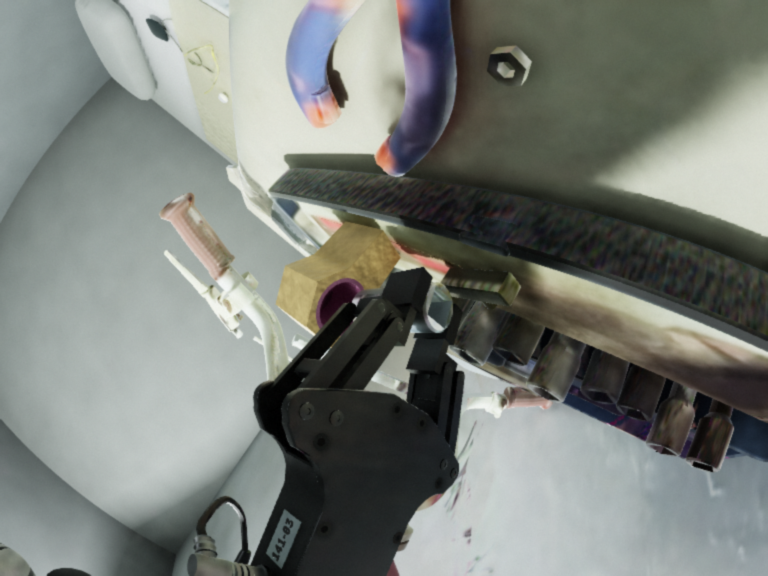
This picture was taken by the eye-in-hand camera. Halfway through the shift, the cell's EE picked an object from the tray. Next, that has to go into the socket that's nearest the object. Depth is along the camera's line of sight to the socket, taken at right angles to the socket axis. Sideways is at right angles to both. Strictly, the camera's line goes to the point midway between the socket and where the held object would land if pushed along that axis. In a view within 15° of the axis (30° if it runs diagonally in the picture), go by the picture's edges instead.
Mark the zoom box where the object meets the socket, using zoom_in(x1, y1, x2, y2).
zoom_in(290, 230, 470, 410)
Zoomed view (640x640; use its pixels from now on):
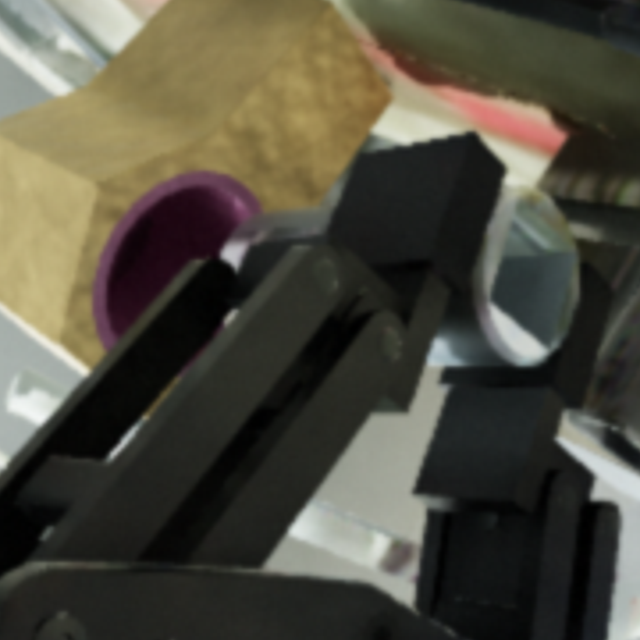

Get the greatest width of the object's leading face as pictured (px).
148 px

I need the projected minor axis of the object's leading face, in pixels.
111 px

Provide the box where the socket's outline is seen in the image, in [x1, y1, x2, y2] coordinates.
[105, 185, 260, 366]

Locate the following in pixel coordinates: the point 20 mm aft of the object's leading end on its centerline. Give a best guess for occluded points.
(374, 282)

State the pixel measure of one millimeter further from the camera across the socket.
5.3

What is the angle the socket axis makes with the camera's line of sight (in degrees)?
42 degrees

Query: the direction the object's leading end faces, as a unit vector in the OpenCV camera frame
[-0.70, 0.07, 0.71]

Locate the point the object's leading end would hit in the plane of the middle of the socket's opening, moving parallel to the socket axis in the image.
(237, 269)

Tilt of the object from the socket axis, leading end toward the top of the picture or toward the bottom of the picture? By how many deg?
Down, 19 degrees

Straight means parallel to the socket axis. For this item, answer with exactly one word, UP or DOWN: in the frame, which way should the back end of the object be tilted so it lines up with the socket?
DOWN

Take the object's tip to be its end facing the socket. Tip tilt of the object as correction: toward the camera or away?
As correction, the tip should be tilted 9° toward the camera.

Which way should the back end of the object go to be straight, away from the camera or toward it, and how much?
Away from the camera, 9 degrees.

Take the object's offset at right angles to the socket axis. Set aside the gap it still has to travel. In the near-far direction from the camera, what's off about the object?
It's too far from the camera.

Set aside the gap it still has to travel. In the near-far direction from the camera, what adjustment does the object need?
Move it nearer the camera.

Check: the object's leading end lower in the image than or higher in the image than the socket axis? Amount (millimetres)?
Higher, 5 mm

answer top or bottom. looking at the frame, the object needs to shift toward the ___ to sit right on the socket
bottom
